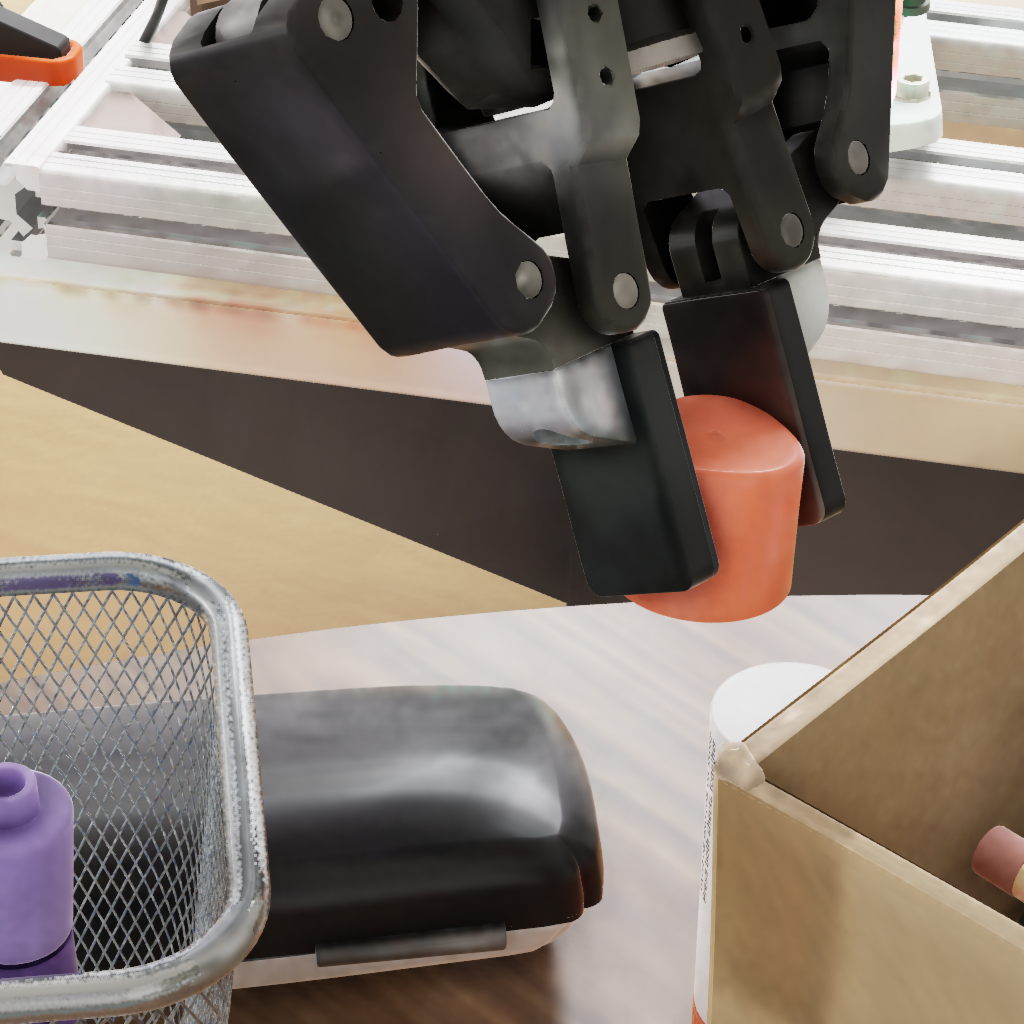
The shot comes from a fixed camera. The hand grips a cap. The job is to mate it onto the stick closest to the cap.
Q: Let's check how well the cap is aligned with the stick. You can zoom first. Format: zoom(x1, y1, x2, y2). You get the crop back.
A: zoom(420, 300, 1000, 880)
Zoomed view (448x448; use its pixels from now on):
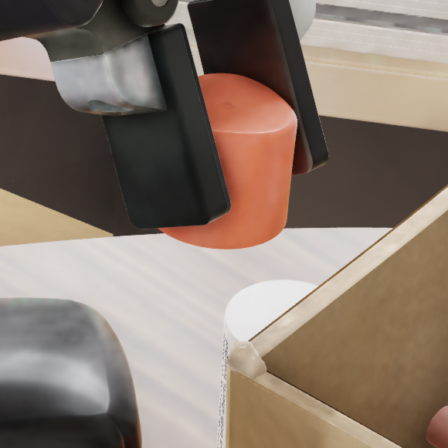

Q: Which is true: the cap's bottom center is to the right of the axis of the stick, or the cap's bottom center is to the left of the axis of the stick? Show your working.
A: Bottom at [216, 213], stick at [288, 318]
Gap along the axis ≈ 27.6 mm
Pushed straight on, it lands at [210, 322]
Its miss has a component of 77.8 px to the left
Scale that way ≈ 4.91 px/mm
Offset = 77.8 / 4.91 = 15.8 mm
So: left

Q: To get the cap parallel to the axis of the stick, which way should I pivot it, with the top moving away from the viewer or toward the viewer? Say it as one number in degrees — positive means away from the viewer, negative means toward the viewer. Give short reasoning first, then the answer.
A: If it were straight, the cap would be seen about 54° from end-on
It's seen about 60° from end-on
Its top leans 60 - 54 = 6° away from the viewer, so its bottom points toward the viewer
So: -6

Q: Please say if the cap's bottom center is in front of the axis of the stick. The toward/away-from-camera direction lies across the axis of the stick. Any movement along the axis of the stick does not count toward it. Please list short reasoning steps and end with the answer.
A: Bottom at [216, 213], stick at [288, 318]
Gap along the axis ≈ 27.6 mm
Pushed straight on, it lands at [210, 322]
Its miss has a component of 10.1 px toward the viewer
Scale that way ≈ 3.03 px/mm
Offset = 10.1 / 3.03 = 3.3 mm
So: yes

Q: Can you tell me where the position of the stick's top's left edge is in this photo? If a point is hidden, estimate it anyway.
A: [223, 313]

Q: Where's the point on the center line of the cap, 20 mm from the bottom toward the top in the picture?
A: [225, 124]

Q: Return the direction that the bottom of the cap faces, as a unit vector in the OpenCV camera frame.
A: [-0.06, 0.87, 0.49]

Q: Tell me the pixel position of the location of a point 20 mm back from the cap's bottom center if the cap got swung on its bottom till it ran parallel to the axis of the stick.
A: [220, 129]
